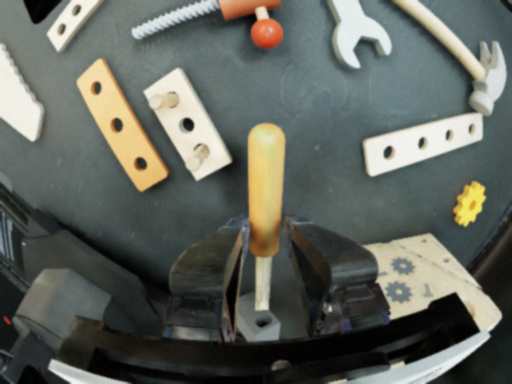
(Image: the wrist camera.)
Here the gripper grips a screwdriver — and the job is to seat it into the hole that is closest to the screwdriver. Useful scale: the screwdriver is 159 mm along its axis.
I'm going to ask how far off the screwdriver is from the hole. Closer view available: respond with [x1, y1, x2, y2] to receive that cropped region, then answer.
[210, 240, 310, 340]
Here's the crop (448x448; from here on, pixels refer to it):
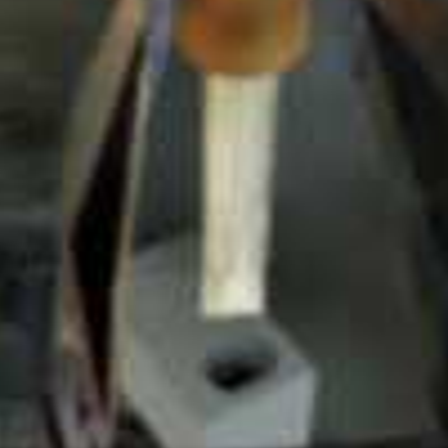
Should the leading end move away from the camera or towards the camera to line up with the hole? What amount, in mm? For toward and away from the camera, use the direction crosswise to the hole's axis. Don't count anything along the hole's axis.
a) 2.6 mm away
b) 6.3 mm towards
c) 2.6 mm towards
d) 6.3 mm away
b
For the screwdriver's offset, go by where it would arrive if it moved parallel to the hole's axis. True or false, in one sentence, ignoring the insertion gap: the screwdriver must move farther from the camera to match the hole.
False, it must not move farther from the camera.
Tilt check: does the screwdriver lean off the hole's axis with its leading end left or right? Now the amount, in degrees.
left, 1°
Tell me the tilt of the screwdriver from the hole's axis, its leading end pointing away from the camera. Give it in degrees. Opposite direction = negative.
5
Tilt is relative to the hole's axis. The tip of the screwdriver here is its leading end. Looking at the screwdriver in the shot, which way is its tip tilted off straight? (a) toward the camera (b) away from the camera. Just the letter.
b
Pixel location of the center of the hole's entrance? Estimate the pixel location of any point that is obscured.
(239, 363)
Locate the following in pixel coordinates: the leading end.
(232, 309)
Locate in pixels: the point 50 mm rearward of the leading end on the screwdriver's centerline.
(238, 149)
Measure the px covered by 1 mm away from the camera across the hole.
3.9
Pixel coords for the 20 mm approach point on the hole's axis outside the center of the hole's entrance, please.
(241, 306)
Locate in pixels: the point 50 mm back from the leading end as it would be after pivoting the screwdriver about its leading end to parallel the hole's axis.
(234, 132)
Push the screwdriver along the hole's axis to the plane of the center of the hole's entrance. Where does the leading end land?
(232, 339)
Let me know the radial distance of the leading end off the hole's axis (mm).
6.5 mm
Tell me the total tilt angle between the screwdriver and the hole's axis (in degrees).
5°
